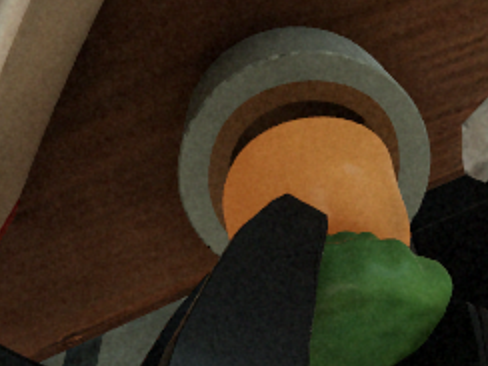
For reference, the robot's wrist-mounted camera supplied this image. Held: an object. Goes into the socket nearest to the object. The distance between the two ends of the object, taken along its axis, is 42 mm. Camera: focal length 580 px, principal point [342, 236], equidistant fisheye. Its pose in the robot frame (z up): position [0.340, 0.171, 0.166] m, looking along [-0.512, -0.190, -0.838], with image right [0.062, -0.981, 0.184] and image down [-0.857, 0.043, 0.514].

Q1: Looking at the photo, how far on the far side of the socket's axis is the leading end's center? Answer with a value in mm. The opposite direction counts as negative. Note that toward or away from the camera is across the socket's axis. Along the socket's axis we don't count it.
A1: -8

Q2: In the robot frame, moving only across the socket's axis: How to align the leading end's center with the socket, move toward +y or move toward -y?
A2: -y

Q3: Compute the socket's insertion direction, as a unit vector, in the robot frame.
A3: [0.00, 0.00, -1.00]

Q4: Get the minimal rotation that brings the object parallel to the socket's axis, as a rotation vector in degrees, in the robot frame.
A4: [-4, 8, 0]

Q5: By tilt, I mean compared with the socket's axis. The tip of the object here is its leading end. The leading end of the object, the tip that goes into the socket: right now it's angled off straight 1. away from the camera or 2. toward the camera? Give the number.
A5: 2

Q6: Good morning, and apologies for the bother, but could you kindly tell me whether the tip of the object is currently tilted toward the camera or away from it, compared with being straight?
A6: Toward

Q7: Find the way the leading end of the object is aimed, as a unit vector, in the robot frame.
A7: [0.14, 0.06, -0.99]
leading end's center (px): [310, 194]
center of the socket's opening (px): [307, 177]
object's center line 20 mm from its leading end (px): [330, 253]
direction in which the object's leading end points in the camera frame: [-0.23, -0.62, 0.75]
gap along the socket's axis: 24 mm
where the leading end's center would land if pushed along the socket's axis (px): [297, 151]
